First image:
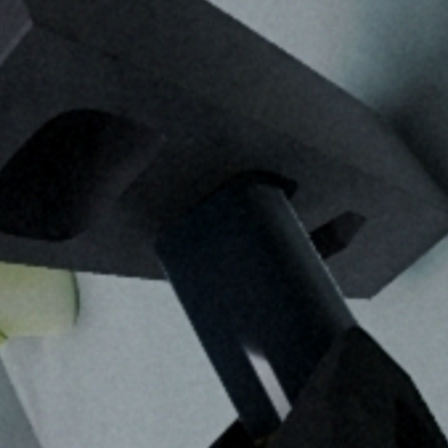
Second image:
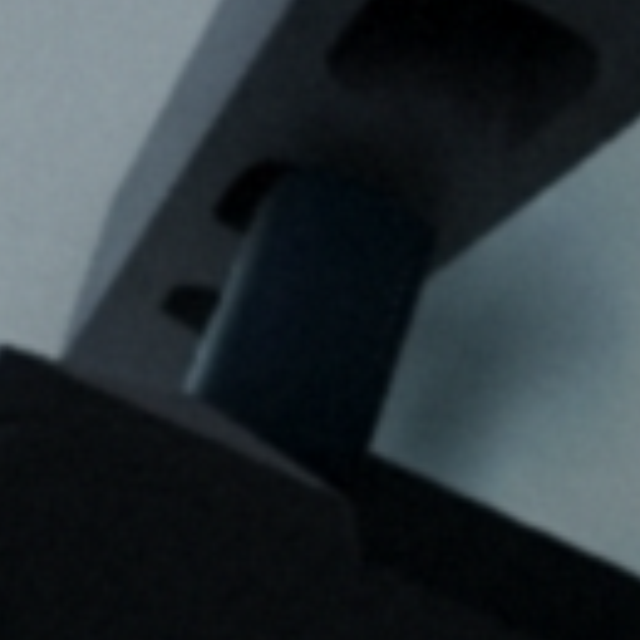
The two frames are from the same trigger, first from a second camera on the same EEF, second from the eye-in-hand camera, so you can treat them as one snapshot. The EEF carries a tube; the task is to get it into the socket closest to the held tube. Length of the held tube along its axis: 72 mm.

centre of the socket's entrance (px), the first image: (228, 218)
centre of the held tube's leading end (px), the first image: (214, 218)
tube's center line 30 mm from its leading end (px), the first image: (300, 376)
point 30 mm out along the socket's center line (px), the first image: (315, 355)
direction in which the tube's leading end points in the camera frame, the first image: [-0.48, -0.81, 0.33]
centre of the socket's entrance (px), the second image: (314, 219)
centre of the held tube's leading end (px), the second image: (351, 217)
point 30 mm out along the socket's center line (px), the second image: (265, 426)
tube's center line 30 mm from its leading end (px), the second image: (271, 433)
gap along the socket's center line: 3.2 mm
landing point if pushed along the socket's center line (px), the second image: (355, 196)
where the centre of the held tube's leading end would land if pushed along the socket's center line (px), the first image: (206, 204)
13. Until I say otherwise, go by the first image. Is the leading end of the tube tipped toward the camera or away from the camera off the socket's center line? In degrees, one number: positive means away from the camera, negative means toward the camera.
-7
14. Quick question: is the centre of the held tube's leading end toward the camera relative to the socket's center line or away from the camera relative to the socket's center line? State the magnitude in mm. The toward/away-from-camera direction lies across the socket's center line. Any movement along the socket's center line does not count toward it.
toward, 9.1 mm
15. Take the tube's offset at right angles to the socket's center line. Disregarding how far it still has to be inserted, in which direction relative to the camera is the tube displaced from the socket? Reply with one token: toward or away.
toward
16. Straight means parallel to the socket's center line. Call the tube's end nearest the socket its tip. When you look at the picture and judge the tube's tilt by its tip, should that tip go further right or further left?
The tip should go further left.
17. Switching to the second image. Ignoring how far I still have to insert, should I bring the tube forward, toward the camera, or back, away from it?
I should bring it back.
